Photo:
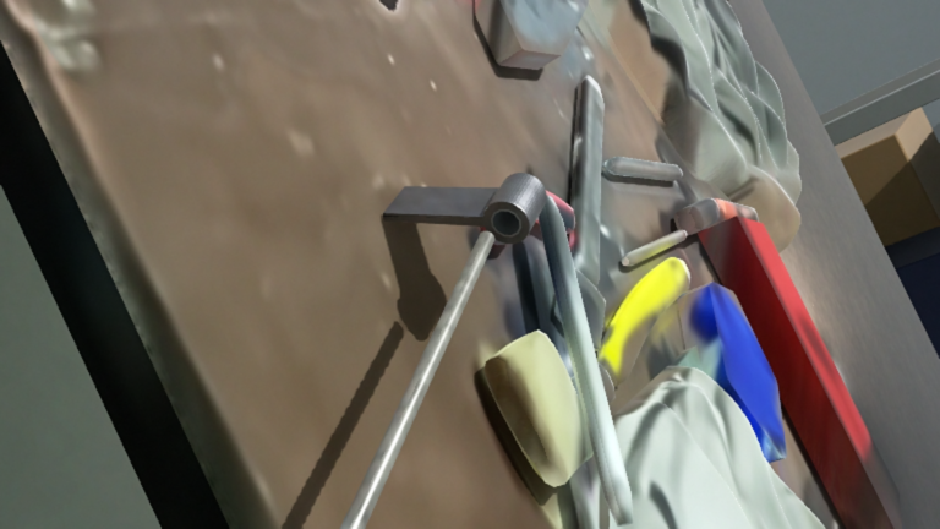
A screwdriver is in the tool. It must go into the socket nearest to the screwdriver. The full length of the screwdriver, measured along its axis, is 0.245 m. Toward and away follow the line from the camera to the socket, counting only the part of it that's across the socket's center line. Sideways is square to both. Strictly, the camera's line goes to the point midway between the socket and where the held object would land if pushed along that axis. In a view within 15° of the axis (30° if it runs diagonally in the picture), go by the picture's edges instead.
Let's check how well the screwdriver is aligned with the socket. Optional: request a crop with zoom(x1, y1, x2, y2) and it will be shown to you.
zoom(430, 170, 560, 300)
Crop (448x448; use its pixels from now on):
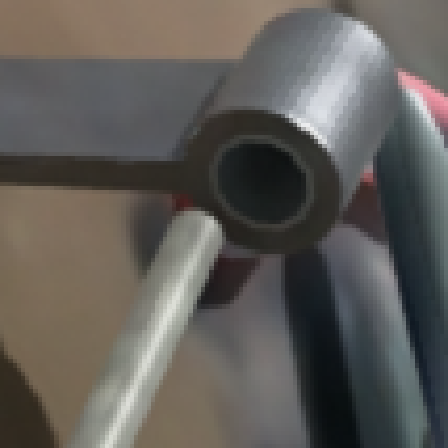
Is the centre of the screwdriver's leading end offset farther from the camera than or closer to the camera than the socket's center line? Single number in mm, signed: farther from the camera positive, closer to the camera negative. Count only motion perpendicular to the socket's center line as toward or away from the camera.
3
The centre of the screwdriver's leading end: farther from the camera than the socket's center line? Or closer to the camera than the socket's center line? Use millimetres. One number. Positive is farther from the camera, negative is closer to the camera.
3
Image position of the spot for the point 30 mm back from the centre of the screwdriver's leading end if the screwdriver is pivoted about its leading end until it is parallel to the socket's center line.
[84, 416]
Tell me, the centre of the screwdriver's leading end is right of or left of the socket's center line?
left
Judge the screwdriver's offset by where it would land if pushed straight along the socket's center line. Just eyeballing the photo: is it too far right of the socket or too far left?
It's too far left.
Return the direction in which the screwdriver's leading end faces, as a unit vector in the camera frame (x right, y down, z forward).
[0.27, -0.57, 0.78]
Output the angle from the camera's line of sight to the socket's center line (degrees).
36 degrees
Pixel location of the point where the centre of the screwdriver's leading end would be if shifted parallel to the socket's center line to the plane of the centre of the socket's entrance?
[225, 186]
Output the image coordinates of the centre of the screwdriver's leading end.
[196, 233]
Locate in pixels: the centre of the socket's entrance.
[261, 182]
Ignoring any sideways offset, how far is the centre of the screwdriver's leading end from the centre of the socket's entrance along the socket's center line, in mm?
8 mm
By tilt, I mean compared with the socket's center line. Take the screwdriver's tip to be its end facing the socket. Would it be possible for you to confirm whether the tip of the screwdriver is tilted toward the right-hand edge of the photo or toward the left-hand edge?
It is tilted toward the left-hand edge.
